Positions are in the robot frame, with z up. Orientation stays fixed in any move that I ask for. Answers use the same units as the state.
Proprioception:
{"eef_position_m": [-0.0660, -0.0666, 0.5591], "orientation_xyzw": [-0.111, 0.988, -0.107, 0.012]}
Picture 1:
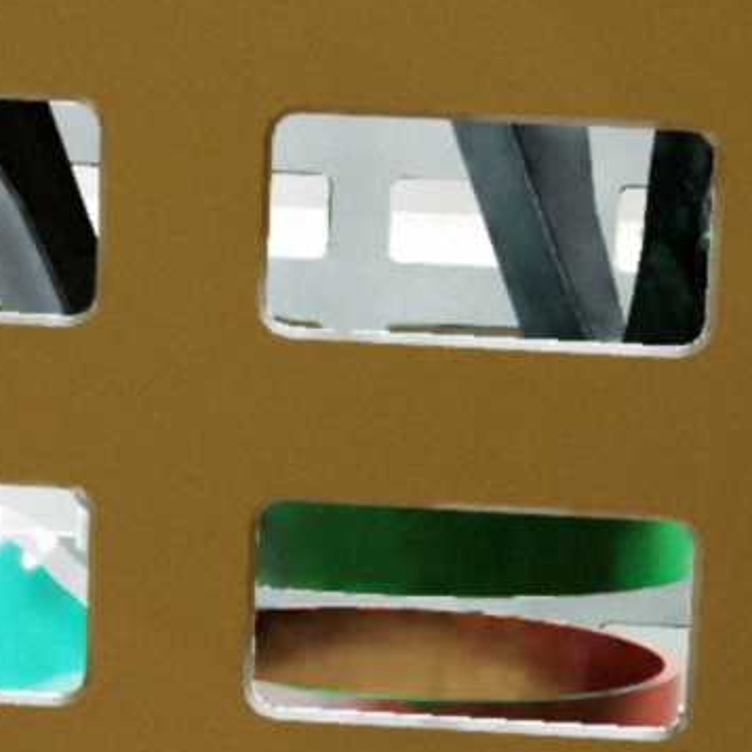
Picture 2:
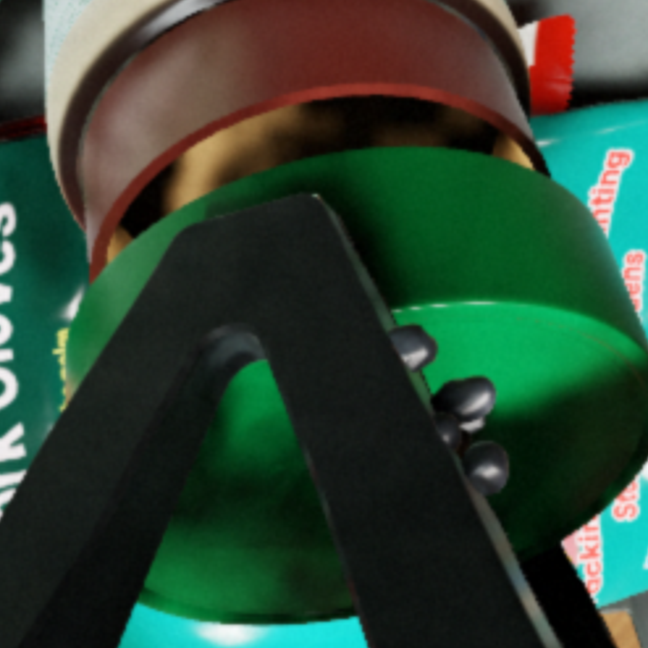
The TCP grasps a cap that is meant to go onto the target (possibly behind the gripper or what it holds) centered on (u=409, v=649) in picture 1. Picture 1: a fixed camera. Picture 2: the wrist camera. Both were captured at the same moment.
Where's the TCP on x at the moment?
-0.0660
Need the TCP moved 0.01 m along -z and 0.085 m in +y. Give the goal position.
[-0.0660, 0.0184, 0.5491]
